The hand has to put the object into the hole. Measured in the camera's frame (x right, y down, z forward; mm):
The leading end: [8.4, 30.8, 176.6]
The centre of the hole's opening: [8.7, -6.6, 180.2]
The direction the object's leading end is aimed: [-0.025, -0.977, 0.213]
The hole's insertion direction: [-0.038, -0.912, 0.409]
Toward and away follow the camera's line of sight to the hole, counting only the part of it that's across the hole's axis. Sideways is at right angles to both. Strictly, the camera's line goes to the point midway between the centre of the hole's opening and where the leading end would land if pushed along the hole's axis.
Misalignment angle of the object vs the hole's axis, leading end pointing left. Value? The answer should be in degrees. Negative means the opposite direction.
-1

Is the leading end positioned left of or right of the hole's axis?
Left

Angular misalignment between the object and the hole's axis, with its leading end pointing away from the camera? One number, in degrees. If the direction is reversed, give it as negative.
-12

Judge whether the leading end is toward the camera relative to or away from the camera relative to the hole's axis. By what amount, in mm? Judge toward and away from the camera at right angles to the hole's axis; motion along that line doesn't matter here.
11.9 mm away
